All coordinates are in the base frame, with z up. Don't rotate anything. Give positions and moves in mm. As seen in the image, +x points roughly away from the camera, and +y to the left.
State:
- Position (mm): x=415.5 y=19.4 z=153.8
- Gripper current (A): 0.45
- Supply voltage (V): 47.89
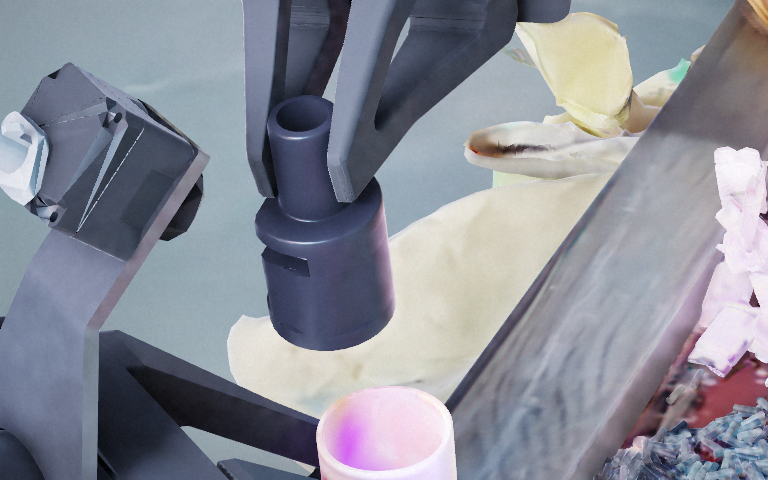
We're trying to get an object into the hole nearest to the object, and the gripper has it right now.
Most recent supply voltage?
47.89 V

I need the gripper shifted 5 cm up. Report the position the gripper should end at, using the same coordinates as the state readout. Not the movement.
x=415.5 y=19.4 z=203.8

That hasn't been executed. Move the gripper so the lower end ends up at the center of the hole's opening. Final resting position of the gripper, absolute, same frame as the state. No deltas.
x=413.0 y=11.3 z=120.3
